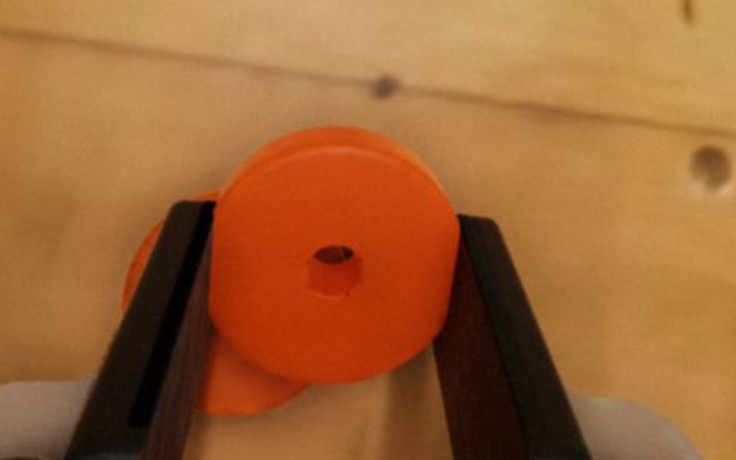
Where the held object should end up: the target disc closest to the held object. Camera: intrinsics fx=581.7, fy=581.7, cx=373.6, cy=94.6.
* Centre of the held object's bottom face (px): [333, 240]
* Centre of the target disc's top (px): [239, 303]
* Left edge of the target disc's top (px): [119, 308]
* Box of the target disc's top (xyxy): [120, 190, 351, 418]
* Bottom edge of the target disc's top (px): [238, 418]
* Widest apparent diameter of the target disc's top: 236 px
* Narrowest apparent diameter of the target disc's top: 222 px
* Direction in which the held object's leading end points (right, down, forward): [-0.09, -0.23, 0.97]
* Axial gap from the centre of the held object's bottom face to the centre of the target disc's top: 12.6 mm
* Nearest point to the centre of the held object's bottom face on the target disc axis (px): [230, 331]
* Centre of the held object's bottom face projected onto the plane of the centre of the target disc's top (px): [328, 224]
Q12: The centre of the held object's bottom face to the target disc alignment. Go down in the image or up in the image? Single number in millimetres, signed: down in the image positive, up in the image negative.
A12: 12.8
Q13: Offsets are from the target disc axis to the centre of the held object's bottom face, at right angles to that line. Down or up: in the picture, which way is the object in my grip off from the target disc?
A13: up
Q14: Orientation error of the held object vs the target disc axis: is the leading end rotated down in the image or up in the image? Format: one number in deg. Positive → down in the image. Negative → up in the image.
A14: -15
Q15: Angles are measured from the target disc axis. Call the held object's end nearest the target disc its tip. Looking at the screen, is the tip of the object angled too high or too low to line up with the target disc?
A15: Too high
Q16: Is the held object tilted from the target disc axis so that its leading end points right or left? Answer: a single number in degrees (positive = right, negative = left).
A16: 2
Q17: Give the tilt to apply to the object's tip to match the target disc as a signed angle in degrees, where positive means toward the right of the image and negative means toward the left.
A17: -2°
